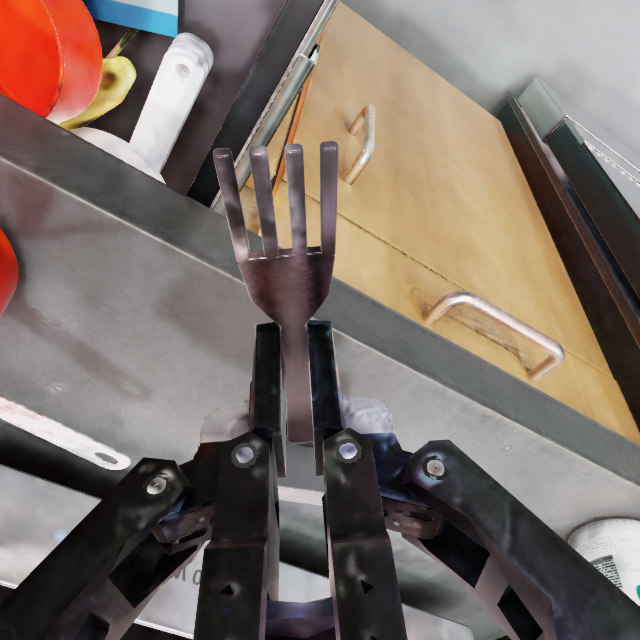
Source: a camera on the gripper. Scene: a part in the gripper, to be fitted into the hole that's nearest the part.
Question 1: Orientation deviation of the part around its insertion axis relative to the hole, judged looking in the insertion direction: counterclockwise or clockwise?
counterclockwise
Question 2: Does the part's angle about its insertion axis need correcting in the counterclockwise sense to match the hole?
No.
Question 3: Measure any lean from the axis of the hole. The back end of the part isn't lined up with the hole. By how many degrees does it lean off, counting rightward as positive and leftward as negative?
-5°
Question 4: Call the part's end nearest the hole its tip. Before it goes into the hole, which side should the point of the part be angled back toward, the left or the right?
It should be angled back toward the left.
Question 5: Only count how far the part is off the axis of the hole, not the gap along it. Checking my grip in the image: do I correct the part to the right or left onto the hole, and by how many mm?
Left, 2 mm
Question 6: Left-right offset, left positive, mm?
-2 mm
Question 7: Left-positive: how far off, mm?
-2 mm
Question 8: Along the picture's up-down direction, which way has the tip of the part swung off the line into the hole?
Downward
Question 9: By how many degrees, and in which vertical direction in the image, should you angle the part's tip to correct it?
6° up
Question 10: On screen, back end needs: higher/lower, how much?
Lower, 6°
